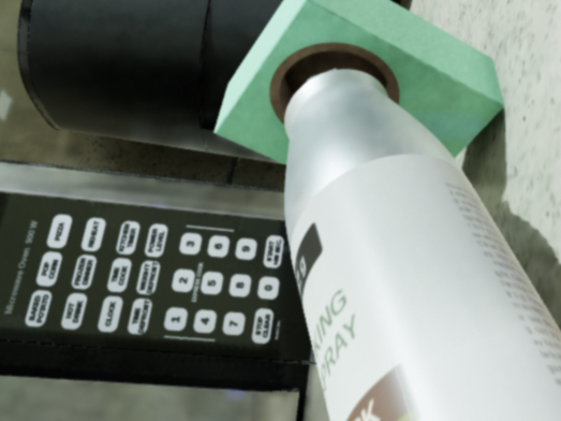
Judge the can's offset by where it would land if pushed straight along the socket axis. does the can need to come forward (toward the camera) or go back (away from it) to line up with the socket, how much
back, 5.3 mm
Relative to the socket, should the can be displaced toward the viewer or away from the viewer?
Away from the viewer
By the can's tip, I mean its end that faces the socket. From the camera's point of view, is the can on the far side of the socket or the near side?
The near side
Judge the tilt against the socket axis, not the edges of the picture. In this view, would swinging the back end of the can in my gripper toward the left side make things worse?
No
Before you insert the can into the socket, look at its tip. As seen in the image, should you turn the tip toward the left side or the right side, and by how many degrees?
The right side, 16 degrees
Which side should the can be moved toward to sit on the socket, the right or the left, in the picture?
right
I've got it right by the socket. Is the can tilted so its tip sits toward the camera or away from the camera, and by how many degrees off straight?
Tip away from the camera, 5°
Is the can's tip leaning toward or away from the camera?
It's leaning away from the camera.
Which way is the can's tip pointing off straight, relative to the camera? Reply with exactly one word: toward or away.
away
